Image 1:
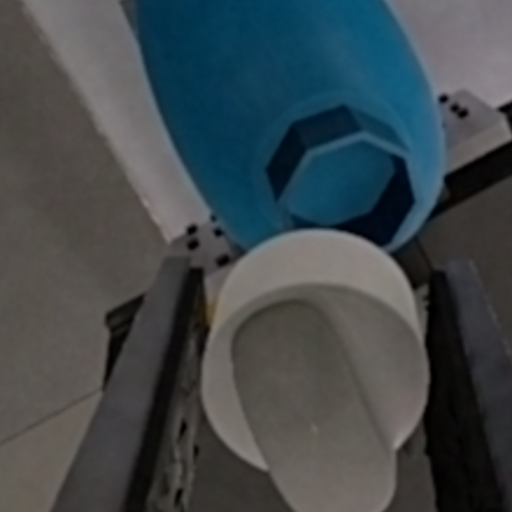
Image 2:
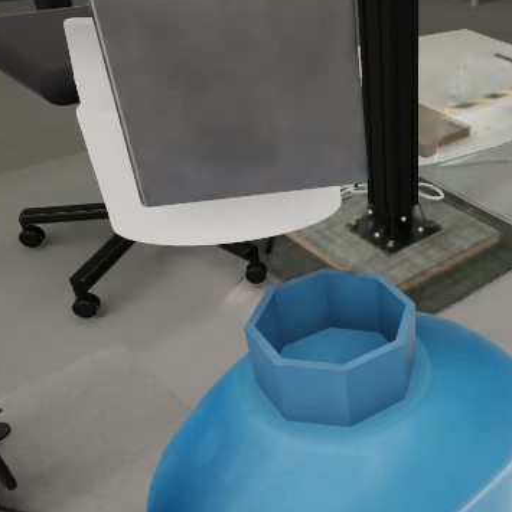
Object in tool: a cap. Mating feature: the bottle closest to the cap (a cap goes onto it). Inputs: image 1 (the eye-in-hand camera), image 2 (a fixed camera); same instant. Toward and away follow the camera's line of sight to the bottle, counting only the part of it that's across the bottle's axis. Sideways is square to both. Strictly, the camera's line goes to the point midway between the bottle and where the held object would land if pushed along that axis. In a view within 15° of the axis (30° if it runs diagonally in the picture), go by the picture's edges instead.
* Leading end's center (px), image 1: x=316, y=319
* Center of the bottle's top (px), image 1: x=352, y=201
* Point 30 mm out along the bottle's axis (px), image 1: x=408, y=301
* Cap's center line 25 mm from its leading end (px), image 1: x=315, y=433
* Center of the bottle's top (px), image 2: x=333, y=314
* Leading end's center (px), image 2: x=232, y=208
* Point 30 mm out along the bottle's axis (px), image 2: x=315, y=138
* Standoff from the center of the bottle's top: 15.8 mm
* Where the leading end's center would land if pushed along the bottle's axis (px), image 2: x=249, y=292
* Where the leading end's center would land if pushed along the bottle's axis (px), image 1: x=295, y=265
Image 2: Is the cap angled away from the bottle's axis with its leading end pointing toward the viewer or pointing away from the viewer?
Toward
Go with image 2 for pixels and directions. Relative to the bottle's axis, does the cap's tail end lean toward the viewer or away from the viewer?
Away
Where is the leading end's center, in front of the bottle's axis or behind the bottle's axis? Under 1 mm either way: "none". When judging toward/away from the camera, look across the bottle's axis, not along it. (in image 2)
Behind
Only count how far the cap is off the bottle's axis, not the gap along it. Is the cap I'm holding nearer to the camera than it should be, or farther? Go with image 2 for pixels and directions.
It's farther than it should be.
